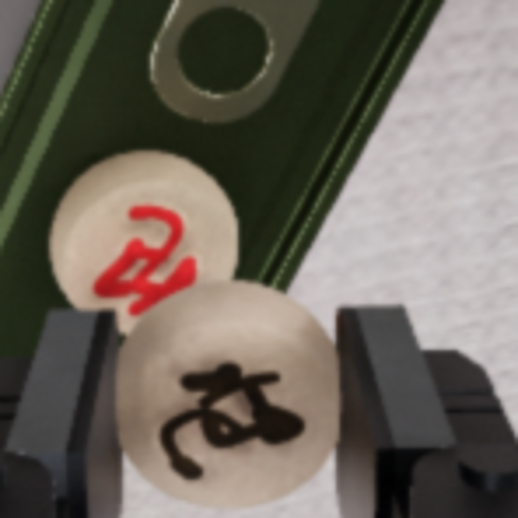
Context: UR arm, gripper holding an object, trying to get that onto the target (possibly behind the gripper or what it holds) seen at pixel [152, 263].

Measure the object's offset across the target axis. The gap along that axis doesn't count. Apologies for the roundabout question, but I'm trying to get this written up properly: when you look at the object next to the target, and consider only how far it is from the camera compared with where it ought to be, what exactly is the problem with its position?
It's too close to the camera

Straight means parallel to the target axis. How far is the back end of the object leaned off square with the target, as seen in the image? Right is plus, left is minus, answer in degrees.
-11°

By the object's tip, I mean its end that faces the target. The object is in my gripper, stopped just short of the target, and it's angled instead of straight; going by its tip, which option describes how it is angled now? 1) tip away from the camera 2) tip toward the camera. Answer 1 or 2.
1

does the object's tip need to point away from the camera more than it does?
no

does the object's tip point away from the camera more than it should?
yes

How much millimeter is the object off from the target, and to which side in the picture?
3.7 mm to the right
